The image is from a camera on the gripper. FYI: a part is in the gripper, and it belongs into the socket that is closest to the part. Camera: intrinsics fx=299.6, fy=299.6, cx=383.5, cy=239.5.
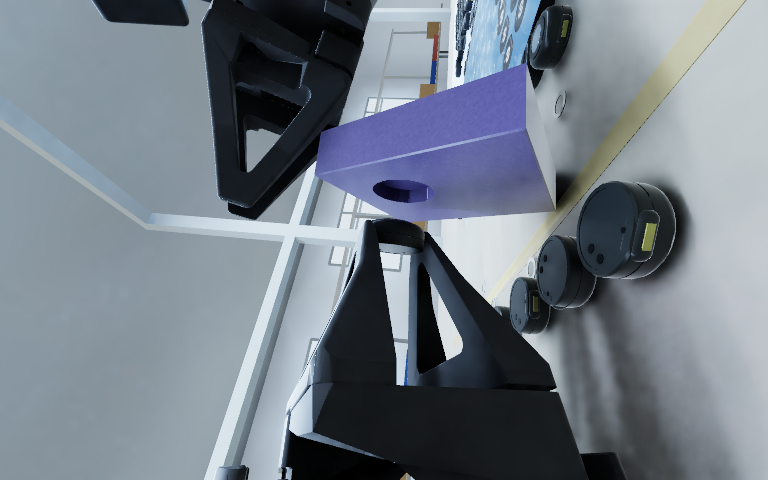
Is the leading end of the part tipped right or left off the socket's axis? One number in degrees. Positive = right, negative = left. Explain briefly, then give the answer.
Leading end at (394, 223)
10 mm back along its center line: (392, 243)
If it were straight, that would be at (392, 243)
The difference has a component of 0.3 px left
At about 2.12 px/mm, that's 0.3 / 2.12 = 0.1 mm
Its back end leans asin(0.1 / 10) = 1° that way, so its leading end points right
Answer: 1

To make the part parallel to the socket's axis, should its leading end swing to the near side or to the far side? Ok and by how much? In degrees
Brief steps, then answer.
If it were straight, the part would be seen about 75° from end-on
It's seen about 76° from end-on
Its back end leans 76 - 75 = 1° to the far side, so its leading end points to the near side
Answer: Far side, 1°

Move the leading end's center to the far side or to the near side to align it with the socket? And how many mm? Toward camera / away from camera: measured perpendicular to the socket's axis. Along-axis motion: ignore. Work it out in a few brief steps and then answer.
Leading end at (394, 223), socket at (403, 192)
Gap along the axis ≈ 17.2 mm
Pushed straight in, it lands at (398, 189)
Its miss has a component of 2.3 px to the near side
Scale that way ≈ 0.74 px/mm
Offset = 2.3 / 0.74 = 3.1 mm
Answer: Far side, 3.1 mm
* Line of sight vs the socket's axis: 69°
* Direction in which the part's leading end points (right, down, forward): [0.12, -0.98, 0.18]
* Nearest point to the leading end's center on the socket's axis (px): (400, 225)
